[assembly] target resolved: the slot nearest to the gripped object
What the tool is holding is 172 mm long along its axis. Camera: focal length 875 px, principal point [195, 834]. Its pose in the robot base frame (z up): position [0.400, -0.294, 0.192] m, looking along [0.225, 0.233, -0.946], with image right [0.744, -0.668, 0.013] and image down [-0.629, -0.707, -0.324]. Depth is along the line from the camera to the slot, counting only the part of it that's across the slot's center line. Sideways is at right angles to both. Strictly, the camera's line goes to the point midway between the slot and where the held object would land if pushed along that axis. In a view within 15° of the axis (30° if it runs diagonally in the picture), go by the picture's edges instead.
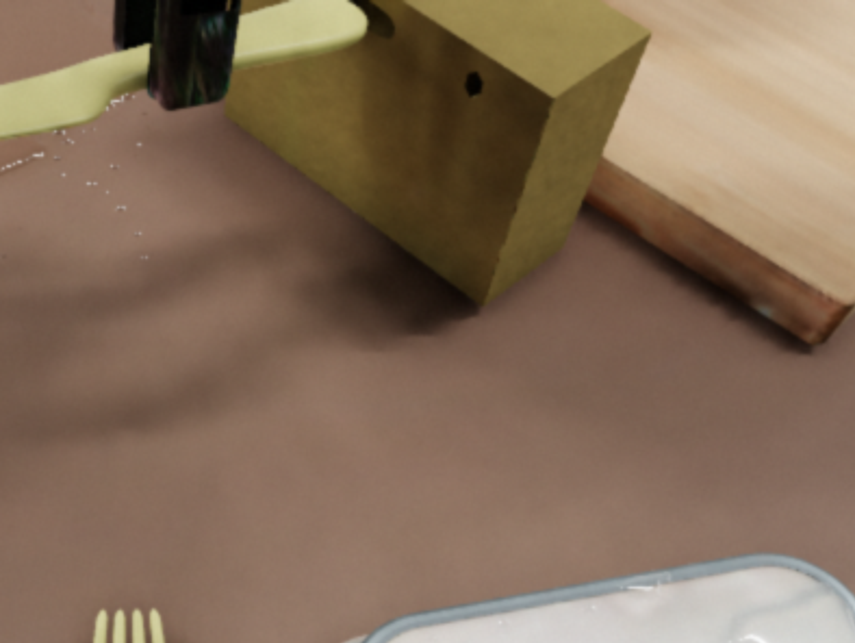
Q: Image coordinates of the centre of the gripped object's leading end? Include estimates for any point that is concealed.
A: [359, 14]

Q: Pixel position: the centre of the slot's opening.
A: [366, 14]

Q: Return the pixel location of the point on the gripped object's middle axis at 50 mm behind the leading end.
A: [228, 45]

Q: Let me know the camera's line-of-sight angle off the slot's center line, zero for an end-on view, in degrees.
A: 46°

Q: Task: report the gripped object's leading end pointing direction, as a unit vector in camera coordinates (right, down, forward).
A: [0.82, -0.47, 0.31]

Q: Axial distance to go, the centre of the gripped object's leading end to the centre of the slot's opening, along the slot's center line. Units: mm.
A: 4 mm

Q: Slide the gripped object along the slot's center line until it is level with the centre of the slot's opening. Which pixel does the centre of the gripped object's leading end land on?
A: [369, 8]

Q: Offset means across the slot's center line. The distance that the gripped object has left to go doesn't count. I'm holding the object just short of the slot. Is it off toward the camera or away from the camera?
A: It's off toward the camera.

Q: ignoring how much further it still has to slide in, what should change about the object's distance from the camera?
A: make it farther

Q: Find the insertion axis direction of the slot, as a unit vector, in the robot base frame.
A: [1.00, 0.00, 0.00]

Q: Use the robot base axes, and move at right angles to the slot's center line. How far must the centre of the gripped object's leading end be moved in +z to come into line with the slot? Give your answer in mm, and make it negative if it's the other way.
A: -2

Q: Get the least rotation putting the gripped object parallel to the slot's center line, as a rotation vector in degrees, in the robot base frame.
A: [0, -7, 8]

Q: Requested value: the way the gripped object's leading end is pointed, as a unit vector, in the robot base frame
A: [0.98, -0.14, -0.13]
